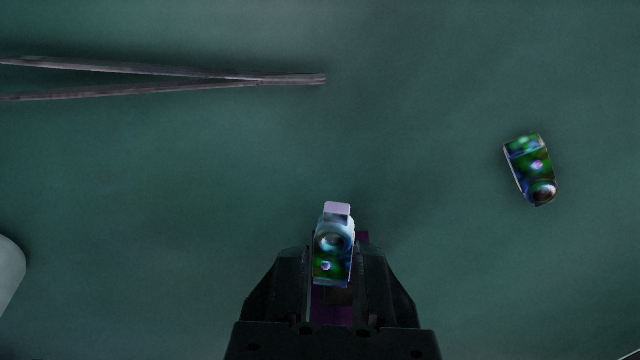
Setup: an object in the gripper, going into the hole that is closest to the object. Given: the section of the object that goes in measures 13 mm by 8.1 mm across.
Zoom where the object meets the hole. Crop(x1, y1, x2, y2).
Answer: crop(240, 180, 420, 360)
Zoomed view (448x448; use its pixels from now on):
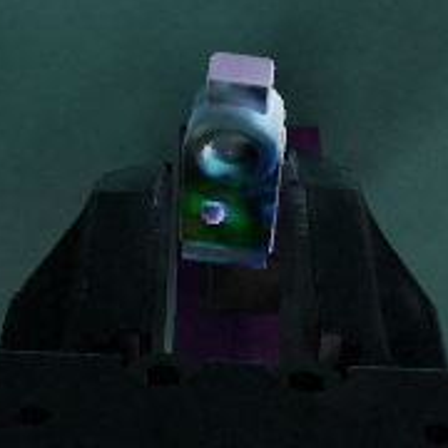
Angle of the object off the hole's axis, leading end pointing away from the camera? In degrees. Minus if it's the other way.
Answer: 0.7
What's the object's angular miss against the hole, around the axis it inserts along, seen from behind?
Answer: 7.7 degrees clockwise
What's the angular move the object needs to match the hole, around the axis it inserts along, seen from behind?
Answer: 7.7 degrees counterclockwise
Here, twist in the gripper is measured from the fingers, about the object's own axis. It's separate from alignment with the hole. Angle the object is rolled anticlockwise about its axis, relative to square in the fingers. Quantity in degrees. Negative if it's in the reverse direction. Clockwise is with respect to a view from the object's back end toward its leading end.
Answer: -6.4
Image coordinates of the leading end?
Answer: [226, 241]
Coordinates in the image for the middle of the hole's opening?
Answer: [256, 284]
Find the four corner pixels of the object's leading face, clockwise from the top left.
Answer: [187, 214], [273, 225], [267, 271], [178, 258]
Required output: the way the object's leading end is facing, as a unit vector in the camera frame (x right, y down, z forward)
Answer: [-0.04, 0.76, 0.65]
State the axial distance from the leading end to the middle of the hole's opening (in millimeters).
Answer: 9.5
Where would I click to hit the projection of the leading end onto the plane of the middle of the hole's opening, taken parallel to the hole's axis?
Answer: [224, 283]
